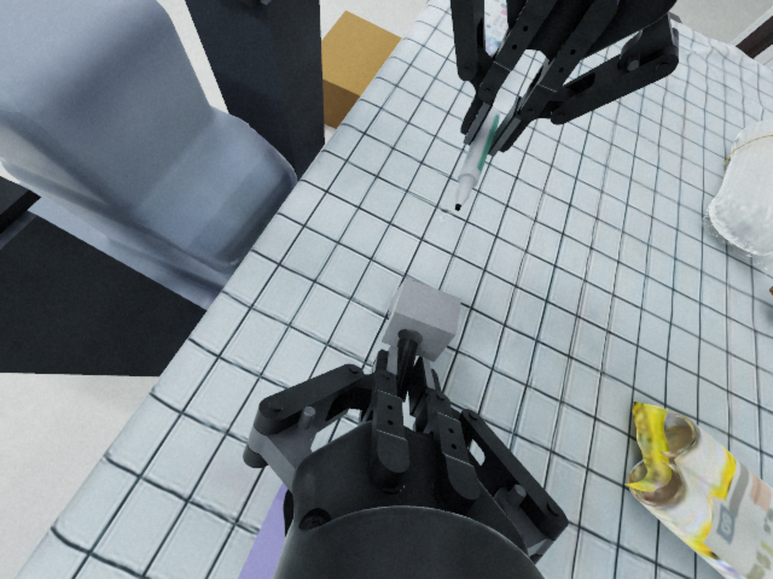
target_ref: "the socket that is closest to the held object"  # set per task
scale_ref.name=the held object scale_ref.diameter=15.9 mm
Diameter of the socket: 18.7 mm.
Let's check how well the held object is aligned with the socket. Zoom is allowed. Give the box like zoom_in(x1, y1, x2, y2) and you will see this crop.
zoom_in(350, 300, 480, 430)
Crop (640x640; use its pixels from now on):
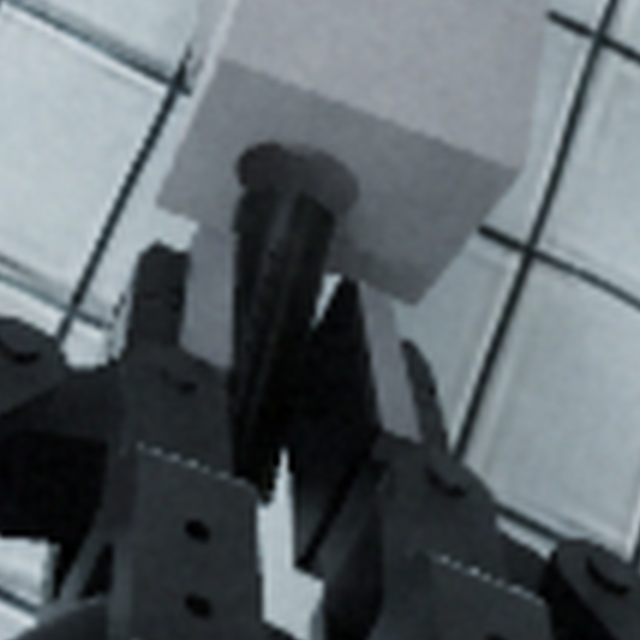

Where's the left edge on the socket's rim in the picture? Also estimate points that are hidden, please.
(236, 163)

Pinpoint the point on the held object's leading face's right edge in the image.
(338, 229)

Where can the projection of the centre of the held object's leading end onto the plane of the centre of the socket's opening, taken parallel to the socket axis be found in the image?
(289, 204)

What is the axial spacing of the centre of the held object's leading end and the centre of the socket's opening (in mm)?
1.9 mm

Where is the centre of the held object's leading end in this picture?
(286, 214)

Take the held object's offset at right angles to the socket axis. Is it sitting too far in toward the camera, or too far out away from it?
Too far out away from it

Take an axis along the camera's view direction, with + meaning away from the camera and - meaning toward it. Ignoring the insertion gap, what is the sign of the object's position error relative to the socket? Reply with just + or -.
+

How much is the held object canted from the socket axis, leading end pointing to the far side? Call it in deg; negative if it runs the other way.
-6

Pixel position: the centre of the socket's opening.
(297, 181)

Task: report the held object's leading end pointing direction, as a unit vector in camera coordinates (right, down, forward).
[0.27, -0.76, 0.60]

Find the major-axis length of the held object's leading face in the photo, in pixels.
106 px

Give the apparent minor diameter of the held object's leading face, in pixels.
49 px

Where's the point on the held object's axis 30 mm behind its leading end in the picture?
(237, 403)

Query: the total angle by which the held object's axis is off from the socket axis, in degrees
6°
